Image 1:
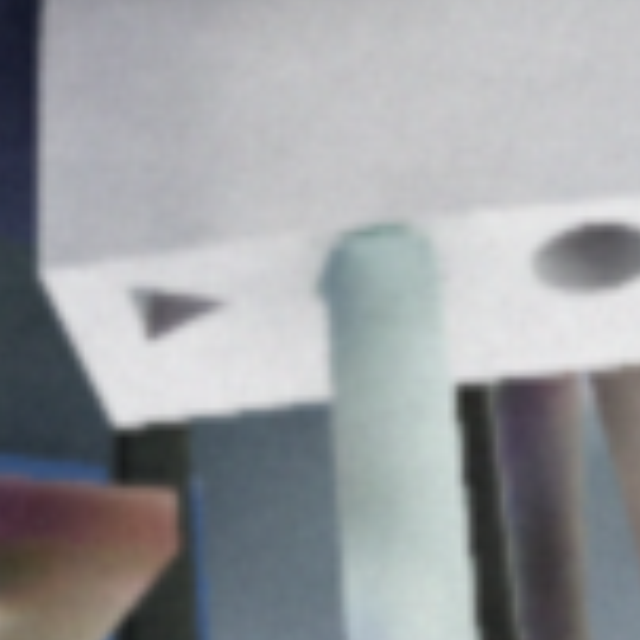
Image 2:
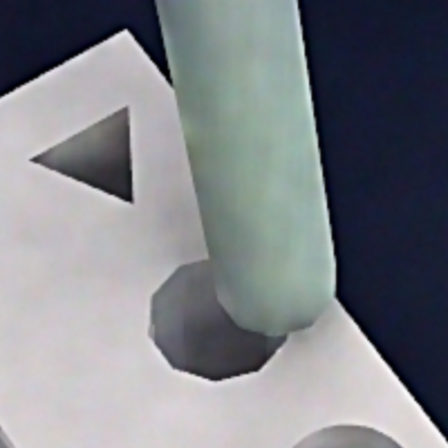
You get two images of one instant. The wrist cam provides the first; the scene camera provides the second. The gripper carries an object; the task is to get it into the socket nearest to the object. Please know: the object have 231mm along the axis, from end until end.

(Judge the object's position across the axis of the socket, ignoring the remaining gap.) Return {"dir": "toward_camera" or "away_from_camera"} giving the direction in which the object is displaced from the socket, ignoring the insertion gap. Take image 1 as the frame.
{"dir": "toward_camera"}
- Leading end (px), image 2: (276, 282)
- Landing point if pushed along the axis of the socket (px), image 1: (381, 248)
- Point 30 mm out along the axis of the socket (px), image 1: (404, 525)
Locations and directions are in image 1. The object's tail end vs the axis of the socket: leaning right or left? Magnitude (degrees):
Left, 1 degree
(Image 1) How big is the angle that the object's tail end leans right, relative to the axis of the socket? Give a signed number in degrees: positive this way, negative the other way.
-1
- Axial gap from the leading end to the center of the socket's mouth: 1.6 mm
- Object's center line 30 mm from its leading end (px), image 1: (402, 520)
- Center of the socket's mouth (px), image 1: (381, 282)
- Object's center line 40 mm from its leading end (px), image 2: (242, 86)
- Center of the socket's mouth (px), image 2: (219, 317)
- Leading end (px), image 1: (382, 261)
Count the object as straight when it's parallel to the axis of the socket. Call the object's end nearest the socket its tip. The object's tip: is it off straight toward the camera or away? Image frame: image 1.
Toward, by 4°.
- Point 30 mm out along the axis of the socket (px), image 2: (212, 168)
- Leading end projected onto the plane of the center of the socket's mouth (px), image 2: (276, 290)
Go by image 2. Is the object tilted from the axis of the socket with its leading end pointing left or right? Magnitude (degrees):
Right, 4 degrees
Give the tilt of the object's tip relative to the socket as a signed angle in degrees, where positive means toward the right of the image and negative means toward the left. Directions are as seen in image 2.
+4°
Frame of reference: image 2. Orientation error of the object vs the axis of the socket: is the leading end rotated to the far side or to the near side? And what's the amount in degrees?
Far side, 1 degree
